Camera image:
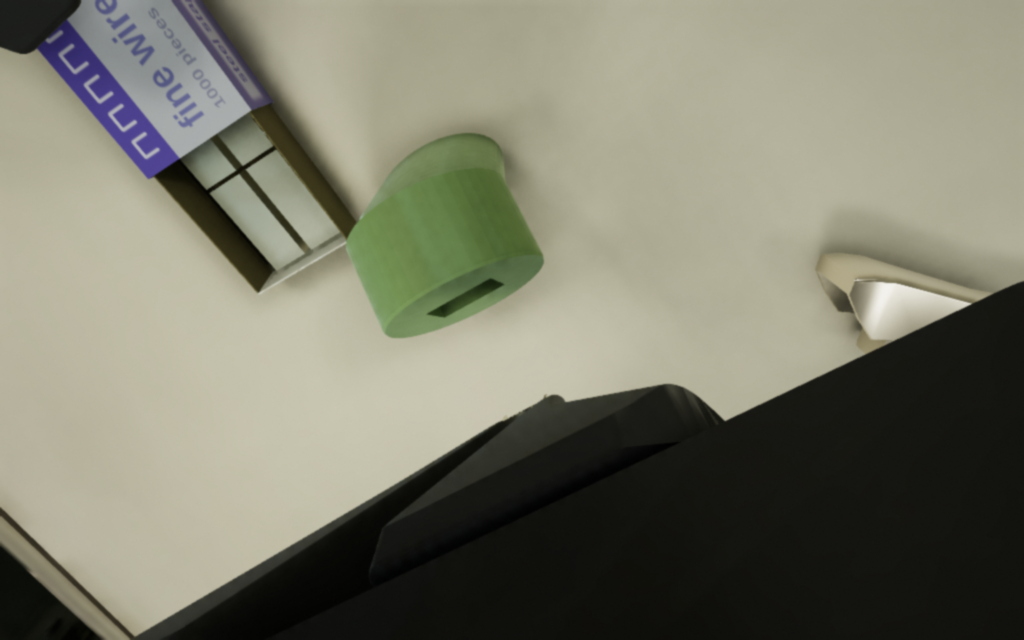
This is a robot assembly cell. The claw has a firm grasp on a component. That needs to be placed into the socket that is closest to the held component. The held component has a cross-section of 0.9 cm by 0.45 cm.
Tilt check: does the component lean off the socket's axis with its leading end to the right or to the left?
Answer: Left

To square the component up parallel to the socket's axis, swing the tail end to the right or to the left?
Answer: Left

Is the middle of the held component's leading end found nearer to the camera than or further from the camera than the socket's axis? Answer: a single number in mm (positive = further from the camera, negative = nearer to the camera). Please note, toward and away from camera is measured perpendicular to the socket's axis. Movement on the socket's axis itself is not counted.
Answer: -4

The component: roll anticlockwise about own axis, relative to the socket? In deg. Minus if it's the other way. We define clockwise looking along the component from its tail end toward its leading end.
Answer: -2

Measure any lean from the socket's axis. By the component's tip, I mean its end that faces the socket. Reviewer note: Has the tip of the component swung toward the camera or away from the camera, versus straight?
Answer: The tip has swung 11° toward the camera.

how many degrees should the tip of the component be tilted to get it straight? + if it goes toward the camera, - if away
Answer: -11°

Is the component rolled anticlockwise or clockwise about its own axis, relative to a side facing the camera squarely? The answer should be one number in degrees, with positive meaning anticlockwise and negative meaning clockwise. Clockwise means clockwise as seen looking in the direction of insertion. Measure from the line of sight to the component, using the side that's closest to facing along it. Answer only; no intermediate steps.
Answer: +13

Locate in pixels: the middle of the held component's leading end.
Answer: [524, 407]

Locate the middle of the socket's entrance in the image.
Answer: [466, 298]

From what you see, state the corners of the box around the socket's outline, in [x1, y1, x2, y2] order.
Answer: [425, 278, 505, 317]

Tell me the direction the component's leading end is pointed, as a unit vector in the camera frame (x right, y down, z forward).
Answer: [-0.48, -0.87, -0.02]

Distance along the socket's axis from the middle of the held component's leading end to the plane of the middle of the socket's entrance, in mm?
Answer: 24 mm

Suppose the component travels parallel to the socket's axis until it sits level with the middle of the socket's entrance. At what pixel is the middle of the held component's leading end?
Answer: [468, 292]

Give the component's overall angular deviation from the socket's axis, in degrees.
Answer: 11 degrees
